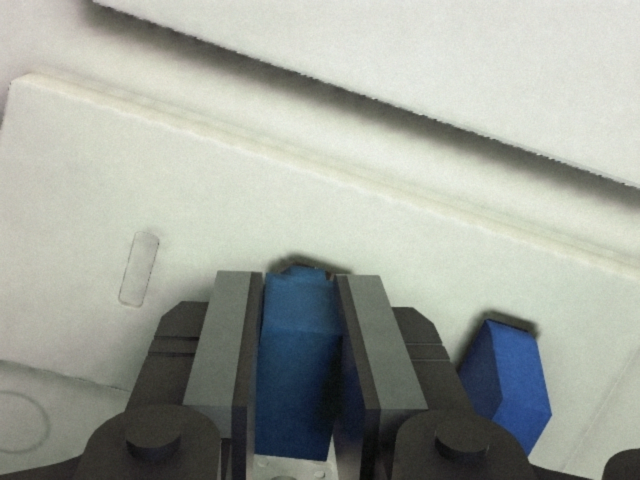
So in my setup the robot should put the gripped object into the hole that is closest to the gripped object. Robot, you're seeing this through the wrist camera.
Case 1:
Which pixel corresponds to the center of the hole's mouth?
(296, 316)
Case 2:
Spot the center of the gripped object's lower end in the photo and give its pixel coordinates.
(294, 309)
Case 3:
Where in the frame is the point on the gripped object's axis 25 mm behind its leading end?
(296, 392)
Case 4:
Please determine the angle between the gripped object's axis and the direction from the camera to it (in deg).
27.4 deg
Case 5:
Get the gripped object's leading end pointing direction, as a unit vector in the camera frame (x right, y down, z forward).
[-0.05, -0.37, 0.93]
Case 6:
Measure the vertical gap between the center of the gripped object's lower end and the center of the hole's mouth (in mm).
0.7 mm
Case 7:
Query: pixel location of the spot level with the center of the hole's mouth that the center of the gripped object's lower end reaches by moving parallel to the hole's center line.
(294, 307)
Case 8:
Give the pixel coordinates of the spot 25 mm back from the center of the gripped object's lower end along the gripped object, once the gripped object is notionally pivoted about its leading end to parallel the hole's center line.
(296, 394)
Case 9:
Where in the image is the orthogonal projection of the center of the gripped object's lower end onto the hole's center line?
(296, 318)
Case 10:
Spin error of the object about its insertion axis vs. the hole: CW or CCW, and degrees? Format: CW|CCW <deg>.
CCW 9.8
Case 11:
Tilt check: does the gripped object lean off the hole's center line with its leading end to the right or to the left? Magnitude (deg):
left, 0.1 deg
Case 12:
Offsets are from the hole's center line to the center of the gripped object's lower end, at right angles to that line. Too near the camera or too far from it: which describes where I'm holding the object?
Too near the camera.
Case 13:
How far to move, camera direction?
1.8 mm away from the camera.
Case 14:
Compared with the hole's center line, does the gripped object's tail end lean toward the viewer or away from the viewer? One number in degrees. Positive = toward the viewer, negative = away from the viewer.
0.9
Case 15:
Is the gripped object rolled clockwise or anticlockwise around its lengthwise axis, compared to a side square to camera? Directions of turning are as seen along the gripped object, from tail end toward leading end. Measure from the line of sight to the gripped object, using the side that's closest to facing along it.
clockwise
